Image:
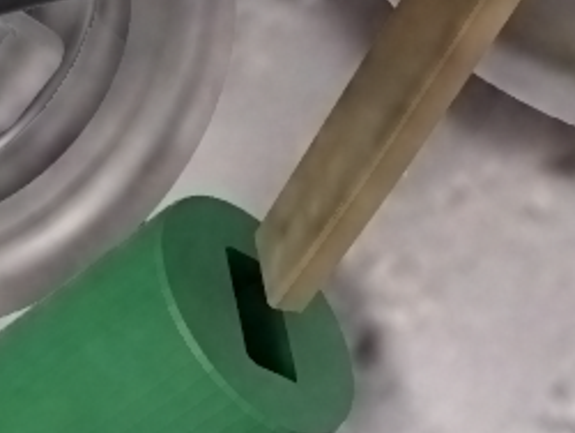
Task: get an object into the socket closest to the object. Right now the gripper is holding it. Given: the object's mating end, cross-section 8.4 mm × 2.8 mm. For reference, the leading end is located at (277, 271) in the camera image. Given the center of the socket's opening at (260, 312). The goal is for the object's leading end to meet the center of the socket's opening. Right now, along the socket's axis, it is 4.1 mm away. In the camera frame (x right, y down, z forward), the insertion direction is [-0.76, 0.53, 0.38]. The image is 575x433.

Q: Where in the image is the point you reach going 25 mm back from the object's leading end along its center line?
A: (424, 47)

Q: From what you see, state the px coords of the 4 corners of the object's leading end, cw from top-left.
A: (253, 229), (285, 235), (301, 313), (268, 308)

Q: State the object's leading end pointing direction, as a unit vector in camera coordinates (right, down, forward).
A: [-0.45, 0.64, 0.62]

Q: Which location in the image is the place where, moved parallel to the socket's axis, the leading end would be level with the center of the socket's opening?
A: (237, 299)

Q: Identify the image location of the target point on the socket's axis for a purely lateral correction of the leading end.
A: (300, 285)

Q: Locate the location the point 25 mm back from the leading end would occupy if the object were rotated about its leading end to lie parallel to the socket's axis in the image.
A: (532, 91)

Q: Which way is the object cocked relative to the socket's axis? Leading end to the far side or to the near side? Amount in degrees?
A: Far side, 17 deg

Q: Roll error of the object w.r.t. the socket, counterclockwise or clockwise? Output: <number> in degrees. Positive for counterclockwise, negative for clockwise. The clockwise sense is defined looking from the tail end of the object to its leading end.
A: -1

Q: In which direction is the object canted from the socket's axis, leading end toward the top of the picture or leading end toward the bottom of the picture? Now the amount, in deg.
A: Down, 15 deg

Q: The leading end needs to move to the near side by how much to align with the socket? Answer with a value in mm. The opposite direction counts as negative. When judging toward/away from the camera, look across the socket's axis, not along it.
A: -1.8
